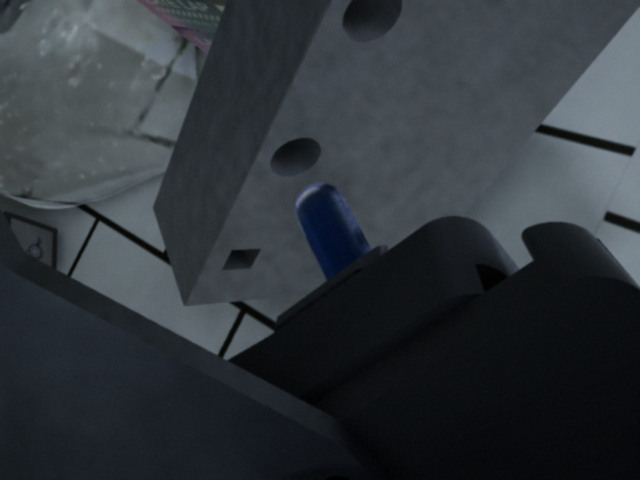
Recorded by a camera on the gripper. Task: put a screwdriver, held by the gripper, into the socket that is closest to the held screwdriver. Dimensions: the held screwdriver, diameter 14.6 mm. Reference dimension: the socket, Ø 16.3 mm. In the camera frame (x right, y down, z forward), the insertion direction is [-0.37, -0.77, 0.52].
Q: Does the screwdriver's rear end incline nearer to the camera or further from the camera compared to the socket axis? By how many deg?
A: nearer, 1°
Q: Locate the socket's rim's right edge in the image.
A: (320, 145)
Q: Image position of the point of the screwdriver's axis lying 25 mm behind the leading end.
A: (346, 261)
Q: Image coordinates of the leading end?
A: (312, 192)
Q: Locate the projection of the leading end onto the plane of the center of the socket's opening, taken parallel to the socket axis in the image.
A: (293, 153)
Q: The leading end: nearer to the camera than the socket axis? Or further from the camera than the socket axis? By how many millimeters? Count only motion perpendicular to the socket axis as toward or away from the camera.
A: nearer, 2.1 mm
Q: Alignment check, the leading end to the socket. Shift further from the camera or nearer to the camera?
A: further
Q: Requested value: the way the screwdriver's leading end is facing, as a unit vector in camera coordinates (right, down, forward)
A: [-0.36, -0.76, 0.53]
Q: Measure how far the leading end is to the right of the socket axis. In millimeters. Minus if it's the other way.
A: -0.1
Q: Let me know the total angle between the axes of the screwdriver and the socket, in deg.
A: 1°
